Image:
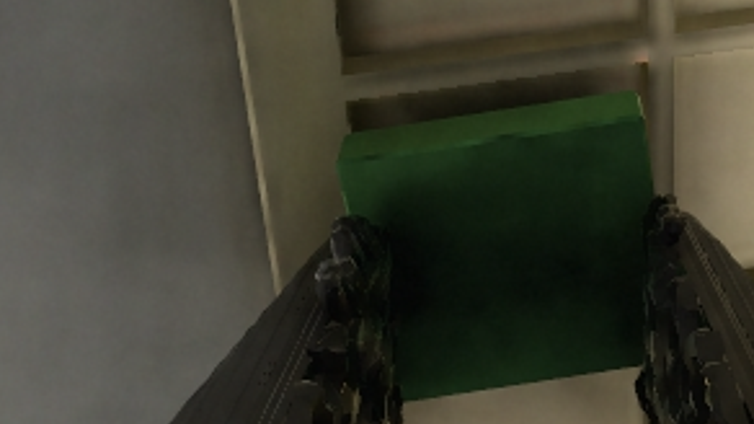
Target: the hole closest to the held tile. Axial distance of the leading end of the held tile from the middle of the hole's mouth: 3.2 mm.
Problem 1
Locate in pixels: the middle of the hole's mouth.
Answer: (508, 211)
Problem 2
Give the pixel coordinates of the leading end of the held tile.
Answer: (514, 234)
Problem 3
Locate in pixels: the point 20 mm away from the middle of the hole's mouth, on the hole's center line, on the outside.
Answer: (543, 360)
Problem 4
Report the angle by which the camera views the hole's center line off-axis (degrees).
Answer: 34
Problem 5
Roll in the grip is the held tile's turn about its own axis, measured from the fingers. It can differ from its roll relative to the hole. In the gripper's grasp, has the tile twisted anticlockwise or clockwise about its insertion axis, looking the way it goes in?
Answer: Anticlockwise
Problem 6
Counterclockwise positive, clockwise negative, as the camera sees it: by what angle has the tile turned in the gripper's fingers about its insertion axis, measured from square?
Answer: 8°
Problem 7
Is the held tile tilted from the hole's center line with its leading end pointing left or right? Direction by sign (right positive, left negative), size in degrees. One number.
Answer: 8
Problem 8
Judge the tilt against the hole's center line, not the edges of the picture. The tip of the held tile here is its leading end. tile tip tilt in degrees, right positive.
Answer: 8
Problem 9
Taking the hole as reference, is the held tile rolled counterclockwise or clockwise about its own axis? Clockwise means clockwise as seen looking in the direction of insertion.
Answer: counterclockwise
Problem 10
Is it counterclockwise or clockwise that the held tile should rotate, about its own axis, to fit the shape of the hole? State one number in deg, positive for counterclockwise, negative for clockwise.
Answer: -6
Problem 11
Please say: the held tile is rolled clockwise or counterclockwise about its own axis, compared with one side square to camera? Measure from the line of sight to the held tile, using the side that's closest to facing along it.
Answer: counterclockwise
